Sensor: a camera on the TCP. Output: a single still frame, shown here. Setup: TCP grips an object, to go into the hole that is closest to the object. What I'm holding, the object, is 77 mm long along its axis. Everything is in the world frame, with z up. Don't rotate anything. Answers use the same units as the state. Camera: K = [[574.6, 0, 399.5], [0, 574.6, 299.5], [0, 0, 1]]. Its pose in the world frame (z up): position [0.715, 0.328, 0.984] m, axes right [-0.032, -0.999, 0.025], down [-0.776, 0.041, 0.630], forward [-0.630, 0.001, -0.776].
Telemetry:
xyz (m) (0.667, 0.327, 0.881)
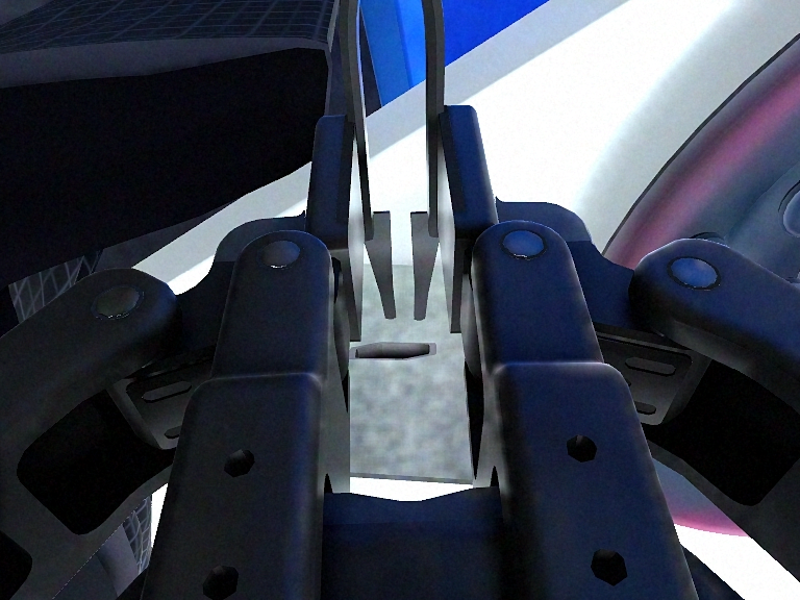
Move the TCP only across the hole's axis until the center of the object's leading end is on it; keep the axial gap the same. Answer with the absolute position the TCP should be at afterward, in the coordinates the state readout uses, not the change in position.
(0.667, 0.330, 0.885)
